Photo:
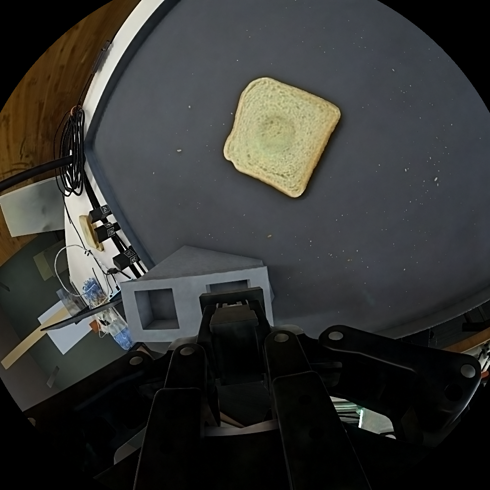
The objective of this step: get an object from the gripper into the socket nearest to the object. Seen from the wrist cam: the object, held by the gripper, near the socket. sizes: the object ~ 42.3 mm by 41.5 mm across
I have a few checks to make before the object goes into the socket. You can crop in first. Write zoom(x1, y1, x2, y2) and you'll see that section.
zoom(150, 240, 290, 380)
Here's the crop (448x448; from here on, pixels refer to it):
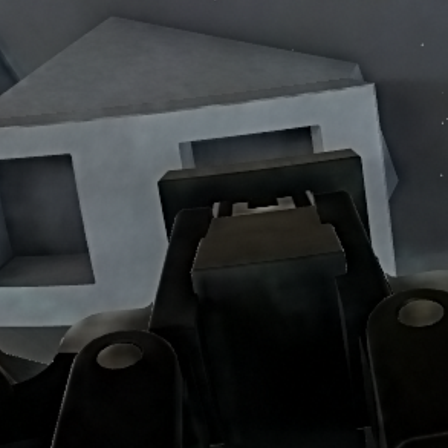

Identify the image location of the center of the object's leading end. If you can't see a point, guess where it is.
[271, 247]

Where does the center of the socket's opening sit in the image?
[259, 202]

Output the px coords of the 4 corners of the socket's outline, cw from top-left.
[178, 142], [321, 124], [338, 257], [199, 275]

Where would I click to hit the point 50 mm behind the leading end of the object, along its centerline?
[281, 340]

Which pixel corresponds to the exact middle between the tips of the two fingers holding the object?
[270, 251]

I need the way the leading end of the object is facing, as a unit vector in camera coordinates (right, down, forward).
[-0.08, 0.09, 0.99]

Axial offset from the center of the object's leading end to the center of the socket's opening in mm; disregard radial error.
Can't tell exactly when looking along the axis: probably 39 to 59 mm. A look from the side would help.

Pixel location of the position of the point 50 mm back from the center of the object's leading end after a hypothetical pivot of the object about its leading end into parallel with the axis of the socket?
[286, 346]

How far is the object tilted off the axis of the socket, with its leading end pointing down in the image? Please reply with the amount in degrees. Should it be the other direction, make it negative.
1

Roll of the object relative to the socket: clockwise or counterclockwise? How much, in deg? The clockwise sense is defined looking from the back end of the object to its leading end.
0°

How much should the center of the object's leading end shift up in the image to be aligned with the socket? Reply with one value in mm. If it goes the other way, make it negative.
-3
